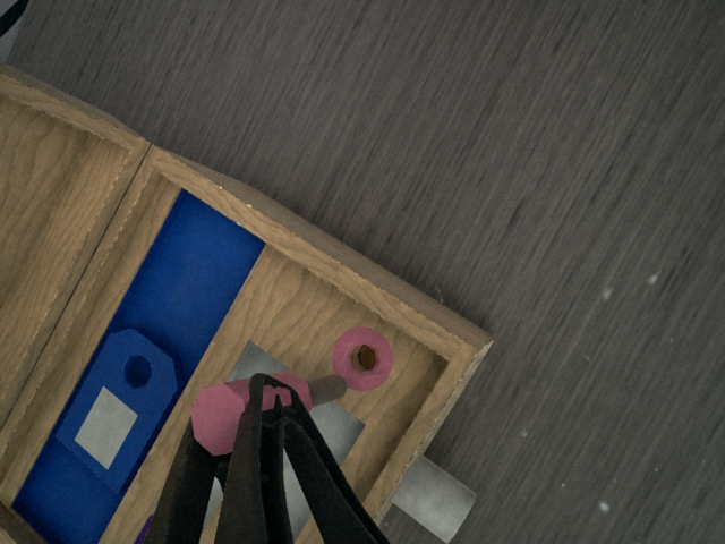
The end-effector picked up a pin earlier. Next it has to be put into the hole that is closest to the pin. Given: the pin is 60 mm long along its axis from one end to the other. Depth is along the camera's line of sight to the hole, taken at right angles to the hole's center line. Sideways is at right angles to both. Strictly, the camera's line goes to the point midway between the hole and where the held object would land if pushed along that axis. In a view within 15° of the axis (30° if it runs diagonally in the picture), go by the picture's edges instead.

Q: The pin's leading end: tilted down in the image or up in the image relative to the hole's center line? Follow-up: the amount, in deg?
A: Down, 3 deg
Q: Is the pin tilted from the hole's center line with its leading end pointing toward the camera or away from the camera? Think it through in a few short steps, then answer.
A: If it were straight, the pin would be seen about 21° from end-on
It's seen about 28° from end-on
Its rear end leans 28 - 21 = 7° away from the camera, so its leading end points toward the camera
So: Toward
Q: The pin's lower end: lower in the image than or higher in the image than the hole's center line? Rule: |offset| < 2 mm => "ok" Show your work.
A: Leading end at [340, 385], hole at [361, 359]
Gap along the axis ≈ 14.7 mm
Pushed straight in, it lands at [355, 379]
Its miss has a component of 16.9 px down in the image
Scale that way ≈ 2.95 px/mm
Offset = 16.9 / 2.95 = 5.7 mm
So: Lower
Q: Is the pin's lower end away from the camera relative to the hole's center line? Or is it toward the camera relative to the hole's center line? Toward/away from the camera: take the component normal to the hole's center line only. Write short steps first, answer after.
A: Leading end at [340, 385], hole at [361, 359]
Gap along the axis ≈ 14.7 mm
Pushed straight in, it lands at [355, 379]
Its miss has a component of 13.0 px away from the camera
Scale that way ≈ 2.76 px/mm
Offset = 13.0 / 2.76 = 4.7 mm
So: Away
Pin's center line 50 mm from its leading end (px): [245, 411]
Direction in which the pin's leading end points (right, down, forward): [0.41, 0.06, 0.91]
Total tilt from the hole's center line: 7 deg
